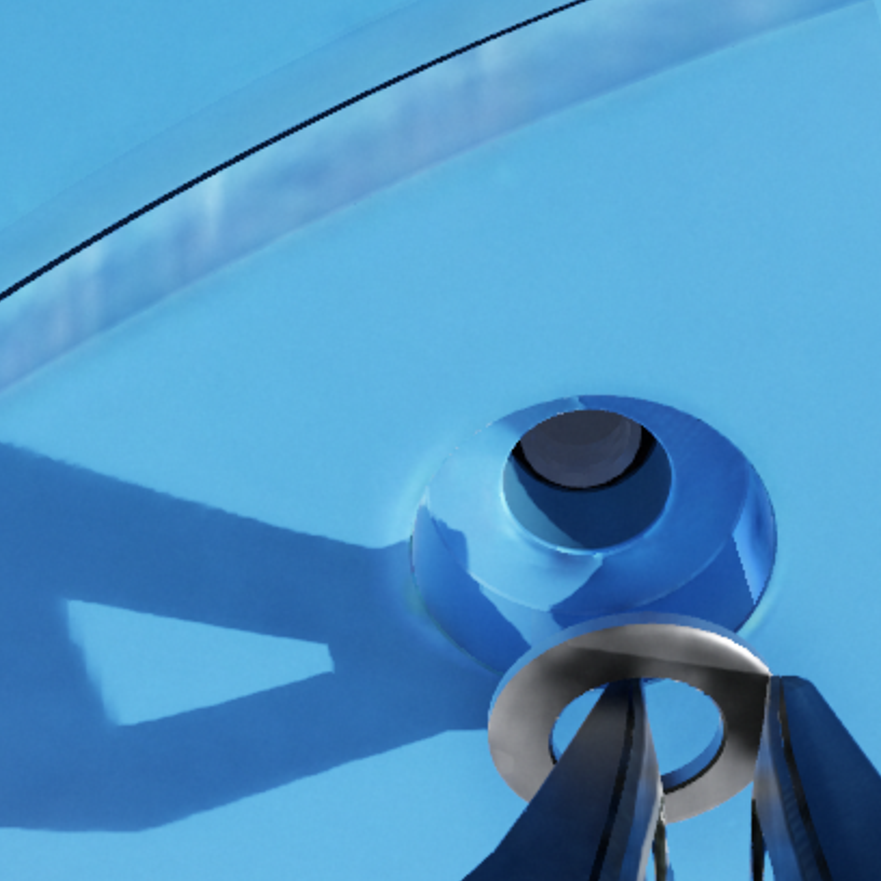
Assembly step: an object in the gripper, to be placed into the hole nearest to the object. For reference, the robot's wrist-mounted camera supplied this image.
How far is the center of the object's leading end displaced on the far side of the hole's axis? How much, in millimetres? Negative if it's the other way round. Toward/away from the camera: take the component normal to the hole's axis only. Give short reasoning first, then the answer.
Leading end at (635, 722), hole at (594, 560)
Gap along the axis ≈ 16.1 mm
Pushed straight in, it lands at (622, 622)
Its miss has a component of 64.1 px farther from the camera
Scale that way ≈ 6.97 px/mm
Offset = 64.1 / 6.97 = 9.2 mm
So: +9.2
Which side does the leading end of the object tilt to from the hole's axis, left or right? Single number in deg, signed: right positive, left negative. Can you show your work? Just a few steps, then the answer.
Leading end at (635, 722)
10 mm back along its center line: (646, 796)
If it were straight, that would be at (645, 797)
The difference has a component of 0.7 px right
At about 10.58 px/mm, that's 0.7 / 10.58 = 0.1 mm
Its back end leans asin(0.1 / 10) = 1° that way, so its leading end points left
So: -1
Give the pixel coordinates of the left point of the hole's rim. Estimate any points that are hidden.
(414, 578)
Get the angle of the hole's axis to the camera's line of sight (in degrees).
37°
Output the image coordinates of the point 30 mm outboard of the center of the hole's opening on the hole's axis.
(616, 767)
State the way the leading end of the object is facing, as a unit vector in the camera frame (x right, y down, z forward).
[-0.13, -0.48, 0.87]
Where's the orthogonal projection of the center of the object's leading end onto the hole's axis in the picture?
(604, 659)
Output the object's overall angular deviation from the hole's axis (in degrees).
1°
